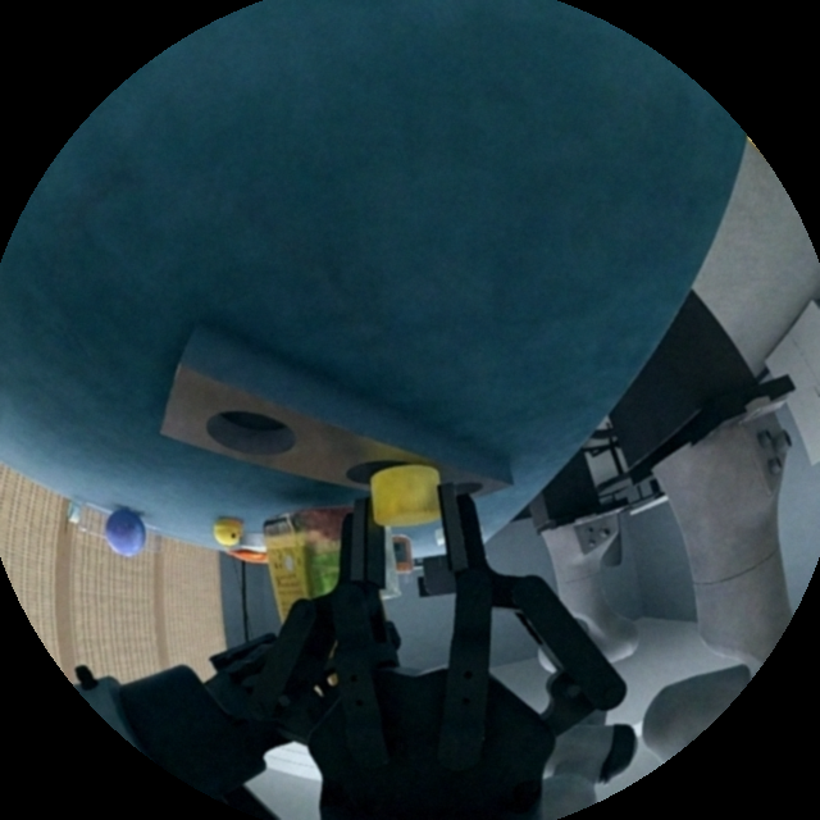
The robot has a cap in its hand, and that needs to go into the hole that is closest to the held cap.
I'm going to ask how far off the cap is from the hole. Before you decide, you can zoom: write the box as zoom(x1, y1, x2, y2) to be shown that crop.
zoom(310, 370, 520, 580)
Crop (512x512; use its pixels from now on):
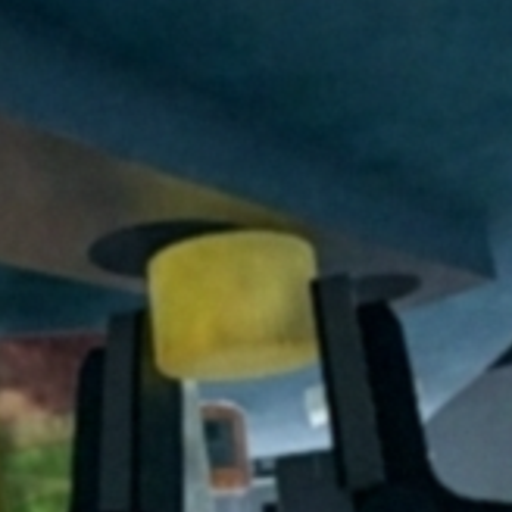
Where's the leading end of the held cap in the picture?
[231, 260]
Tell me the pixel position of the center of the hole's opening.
[175, 252]
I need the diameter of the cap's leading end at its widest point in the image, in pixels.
164
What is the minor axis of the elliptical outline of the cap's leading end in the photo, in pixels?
53
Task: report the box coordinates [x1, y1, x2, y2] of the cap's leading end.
[149, 230, 312, 285]
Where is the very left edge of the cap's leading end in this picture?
[148, 267]
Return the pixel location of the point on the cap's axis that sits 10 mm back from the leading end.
[236, 313]
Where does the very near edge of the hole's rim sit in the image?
[168, 220]
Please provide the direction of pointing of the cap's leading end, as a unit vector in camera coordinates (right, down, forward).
[-0.11, -0.85, 0.52]
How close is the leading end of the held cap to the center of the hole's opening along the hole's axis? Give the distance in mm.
1.4 mm
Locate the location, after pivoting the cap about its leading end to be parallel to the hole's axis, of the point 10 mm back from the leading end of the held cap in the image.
[236, 313]
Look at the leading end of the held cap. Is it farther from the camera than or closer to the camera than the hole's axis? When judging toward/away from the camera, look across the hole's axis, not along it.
farther
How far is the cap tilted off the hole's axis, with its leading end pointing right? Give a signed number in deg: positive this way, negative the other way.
0
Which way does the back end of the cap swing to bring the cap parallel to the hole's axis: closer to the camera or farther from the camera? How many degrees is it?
0 deg
